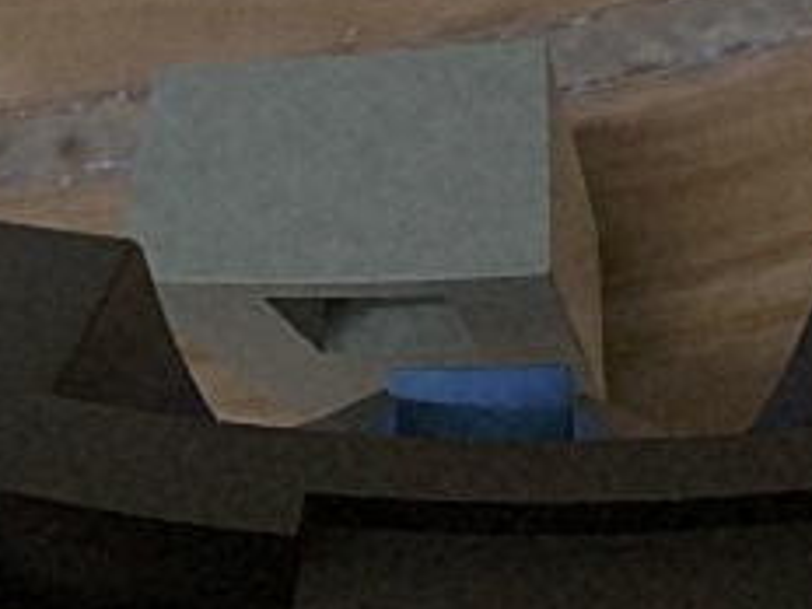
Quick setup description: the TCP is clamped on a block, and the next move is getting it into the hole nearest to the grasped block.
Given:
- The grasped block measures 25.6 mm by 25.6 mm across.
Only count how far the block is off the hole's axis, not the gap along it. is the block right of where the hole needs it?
yes

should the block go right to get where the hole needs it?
no

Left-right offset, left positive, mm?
-17.9 mm
